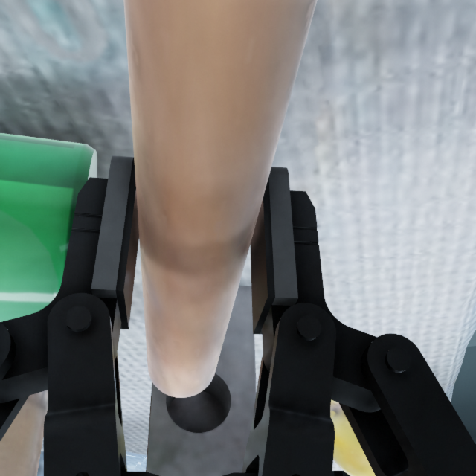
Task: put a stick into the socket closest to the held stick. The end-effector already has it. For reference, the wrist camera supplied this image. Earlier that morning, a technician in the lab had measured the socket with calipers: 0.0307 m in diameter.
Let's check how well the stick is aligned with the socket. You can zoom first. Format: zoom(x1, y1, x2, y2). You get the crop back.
zoom(60, 200, 320, 460)
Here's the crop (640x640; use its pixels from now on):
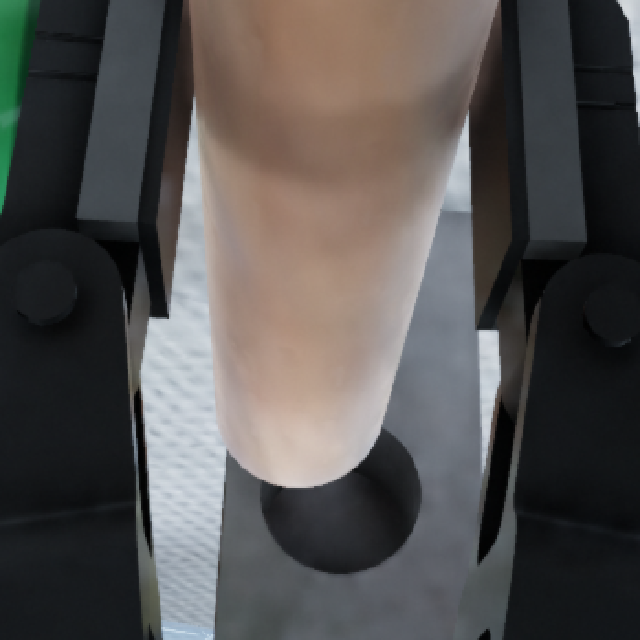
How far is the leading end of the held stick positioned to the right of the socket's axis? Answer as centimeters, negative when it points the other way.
-0.96
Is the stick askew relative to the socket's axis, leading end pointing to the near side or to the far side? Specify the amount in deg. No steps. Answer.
1 degree to the far side
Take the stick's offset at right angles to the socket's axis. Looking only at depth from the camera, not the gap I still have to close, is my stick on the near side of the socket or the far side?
It's on the far side.
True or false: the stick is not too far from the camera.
False
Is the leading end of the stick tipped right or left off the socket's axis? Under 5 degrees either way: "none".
none
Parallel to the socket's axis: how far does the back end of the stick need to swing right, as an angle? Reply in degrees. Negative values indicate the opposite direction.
0
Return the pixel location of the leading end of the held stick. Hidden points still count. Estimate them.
(300, 408)
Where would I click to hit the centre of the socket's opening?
(341, 492)
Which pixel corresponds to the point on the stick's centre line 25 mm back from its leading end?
(304, 361)
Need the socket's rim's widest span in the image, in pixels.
161
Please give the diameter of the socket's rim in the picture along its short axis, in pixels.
156
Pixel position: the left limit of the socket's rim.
(261, 483)
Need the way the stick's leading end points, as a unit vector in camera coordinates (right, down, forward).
[-0.12, 0.51, 0.85]
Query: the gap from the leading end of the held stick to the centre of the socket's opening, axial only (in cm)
2.41
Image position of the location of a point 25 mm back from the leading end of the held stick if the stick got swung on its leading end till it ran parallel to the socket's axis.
(304, 357)
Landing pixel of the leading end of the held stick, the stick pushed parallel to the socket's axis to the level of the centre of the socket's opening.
(296, 451)
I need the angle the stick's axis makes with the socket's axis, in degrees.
2
